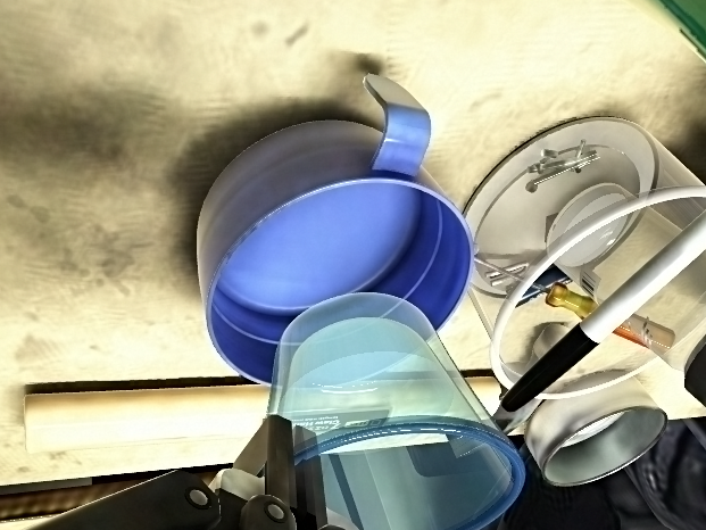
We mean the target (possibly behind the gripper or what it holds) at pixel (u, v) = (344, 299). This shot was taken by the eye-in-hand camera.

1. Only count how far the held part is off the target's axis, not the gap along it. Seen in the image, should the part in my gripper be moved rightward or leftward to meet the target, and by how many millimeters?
Rightward, 3.4 mm
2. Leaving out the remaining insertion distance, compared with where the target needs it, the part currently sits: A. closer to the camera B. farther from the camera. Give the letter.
A
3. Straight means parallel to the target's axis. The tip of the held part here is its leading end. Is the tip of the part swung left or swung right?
It's swung right.
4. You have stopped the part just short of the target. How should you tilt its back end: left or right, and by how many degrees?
Right, 9.4°
